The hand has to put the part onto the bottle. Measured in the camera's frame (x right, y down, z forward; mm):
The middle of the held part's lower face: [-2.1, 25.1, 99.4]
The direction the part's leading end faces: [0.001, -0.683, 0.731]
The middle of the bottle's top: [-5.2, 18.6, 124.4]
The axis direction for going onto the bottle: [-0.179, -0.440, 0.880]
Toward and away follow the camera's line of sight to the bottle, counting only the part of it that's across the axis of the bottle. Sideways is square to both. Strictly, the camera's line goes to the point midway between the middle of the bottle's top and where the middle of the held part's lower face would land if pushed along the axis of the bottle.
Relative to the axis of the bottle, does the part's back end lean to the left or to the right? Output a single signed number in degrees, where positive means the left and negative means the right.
13
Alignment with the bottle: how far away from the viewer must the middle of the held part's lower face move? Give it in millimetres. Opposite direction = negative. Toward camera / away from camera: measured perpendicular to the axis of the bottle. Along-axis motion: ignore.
6
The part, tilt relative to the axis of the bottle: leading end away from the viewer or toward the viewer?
Toward
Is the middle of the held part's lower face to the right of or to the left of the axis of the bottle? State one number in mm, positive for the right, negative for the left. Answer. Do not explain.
-1
